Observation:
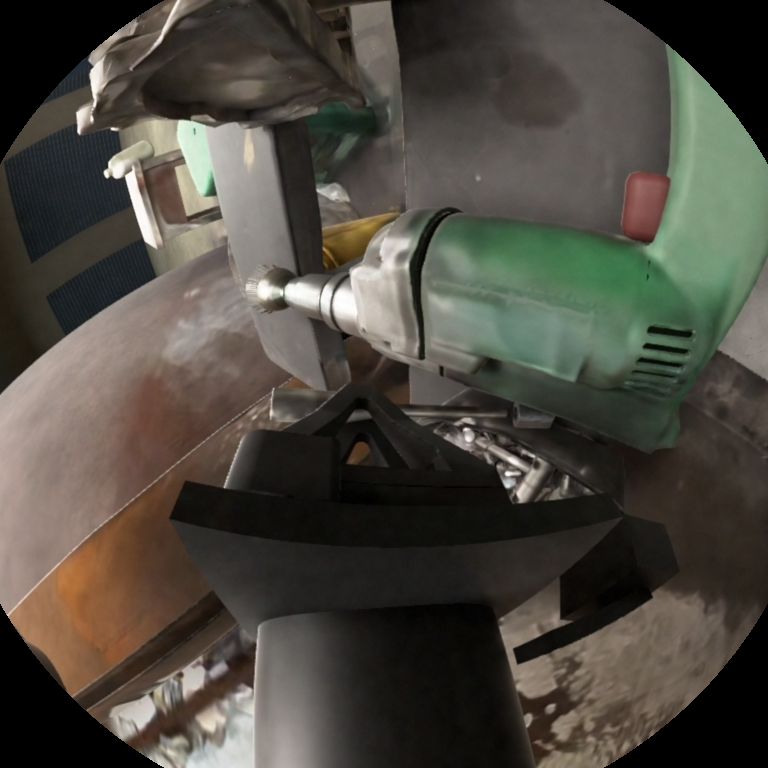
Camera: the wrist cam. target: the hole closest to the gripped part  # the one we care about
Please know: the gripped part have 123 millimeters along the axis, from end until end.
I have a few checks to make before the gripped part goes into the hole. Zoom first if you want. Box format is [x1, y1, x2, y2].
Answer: [430, 370, 530, 470]
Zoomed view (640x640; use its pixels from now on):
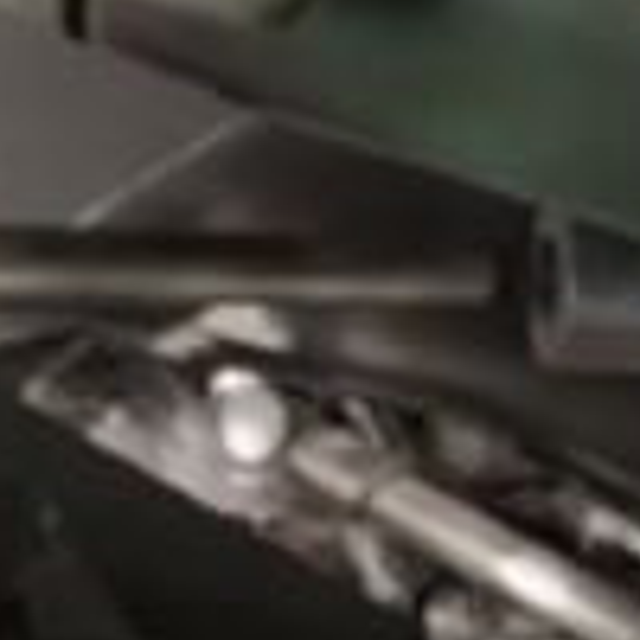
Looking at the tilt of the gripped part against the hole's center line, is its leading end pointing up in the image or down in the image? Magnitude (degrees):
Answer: 1° up
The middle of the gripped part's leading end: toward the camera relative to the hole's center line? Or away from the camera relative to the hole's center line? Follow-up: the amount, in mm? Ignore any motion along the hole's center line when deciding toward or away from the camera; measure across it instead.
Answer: Can't tell exactly from this view: somewhere between 7.0 mm toward and 3.0 mm away. A closer look or another angle would help.
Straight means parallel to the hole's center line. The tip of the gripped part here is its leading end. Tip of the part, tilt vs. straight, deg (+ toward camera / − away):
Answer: -26°
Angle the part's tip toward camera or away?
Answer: toward
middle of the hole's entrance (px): (548, 280)
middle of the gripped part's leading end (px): (504, 273)
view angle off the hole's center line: 76°
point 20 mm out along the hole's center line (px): (327, 271)
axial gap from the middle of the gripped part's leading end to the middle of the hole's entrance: 4.0 mm
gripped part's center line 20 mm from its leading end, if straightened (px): (282, 264)
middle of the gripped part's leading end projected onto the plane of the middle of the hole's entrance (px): (547, 275)
